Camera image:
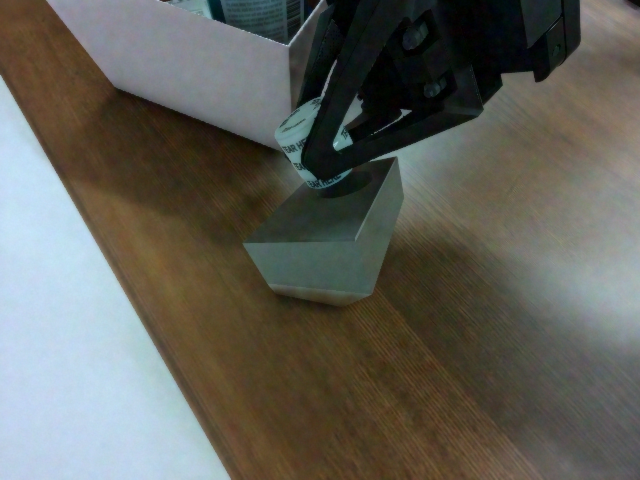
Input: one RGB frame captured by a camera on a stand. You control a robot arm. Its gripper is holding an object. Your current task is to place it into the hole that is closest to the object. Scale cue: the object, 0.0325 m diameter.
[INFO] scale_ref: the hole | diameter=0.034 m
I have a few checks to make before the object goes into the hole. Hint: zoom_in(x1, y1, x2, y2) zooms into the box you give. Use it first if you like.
zoom_in(230, 50, 420, 240)
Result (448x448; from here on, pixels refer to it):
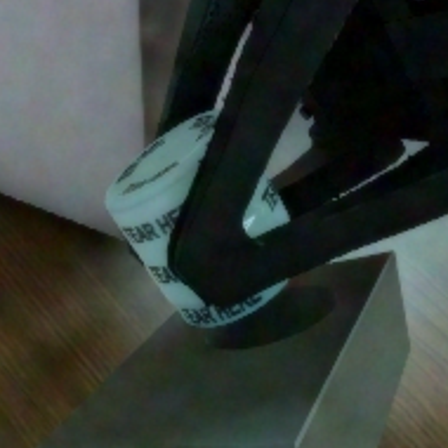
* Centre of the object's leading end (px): [241, 282]
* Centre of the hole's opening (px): [269, 315]
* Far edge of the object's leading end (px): [230, 255]
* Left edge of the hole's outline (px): [204, 337]
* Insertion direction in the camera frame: [0.33, 0.80, 0.51]
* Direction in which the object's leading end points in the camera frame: [0.51, 0.60, 0.61]
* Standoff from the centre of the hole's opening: 10.6 mm
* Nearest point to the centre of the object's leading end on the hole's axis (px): [256, 274]
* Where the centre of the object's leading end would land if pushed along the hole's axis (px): [253, 323]
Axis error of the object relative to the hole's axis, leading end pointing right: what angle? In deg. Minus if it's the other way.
12
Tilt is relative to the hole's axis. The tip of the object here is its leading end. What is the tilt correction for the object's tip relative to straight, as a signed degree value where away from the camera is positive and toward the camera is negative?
-11°
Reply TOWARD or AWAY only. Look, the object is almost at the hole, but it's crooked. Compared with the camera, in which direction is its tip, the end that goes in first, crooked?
AWAY
